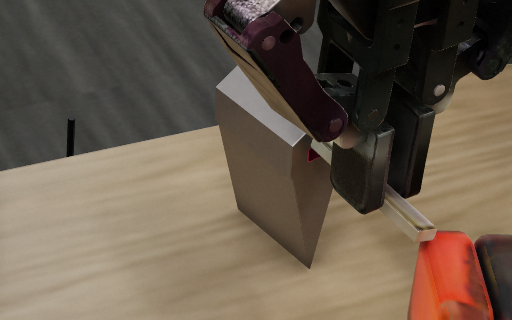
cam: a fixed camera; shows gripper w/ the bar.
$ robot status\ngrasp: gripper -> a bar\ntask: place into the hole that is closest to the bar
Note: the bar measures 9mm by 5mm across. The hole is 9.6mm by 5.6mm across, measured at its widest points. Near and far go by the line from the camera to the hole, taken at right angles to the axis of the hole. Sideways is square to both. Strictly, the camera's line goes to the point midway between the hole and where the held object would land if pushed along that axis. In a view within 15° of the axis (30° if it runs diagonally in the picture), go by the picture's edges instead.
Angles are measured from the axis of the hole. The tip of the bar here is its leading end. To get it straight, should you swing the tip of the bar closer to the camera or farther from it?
closer
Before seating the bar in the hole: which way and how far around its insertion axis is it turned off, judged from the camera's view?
clockwise 17°
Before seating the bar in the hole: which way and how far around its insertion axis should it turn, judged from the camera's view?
counterclockwise 17°
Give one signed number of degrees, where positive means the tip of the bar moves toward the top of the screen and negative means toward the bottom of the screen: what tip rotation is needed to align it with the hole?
-4
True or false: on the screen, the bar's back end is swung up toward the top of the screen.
False
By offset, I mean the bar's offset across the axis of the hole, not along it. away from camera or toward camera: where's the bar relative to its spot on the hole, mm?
toward camera, 3.6 mm
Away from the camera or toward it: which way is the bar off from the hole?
toward
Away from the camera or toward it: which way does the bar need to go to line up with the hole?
away
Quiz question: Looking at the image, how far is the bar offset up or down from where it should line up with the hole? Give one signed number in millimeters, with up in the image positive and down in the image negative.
+3.4 mm
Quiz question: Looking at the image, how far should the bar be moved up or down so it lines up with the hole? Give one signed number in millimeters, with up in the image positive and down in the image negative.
-3.4 mm
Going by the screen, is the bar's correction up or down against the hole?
The correction is down on the screen.
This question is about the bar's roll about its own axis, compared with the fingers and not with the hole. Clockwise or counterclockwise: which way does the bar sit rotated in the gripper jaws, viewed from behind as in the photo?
Clockwise
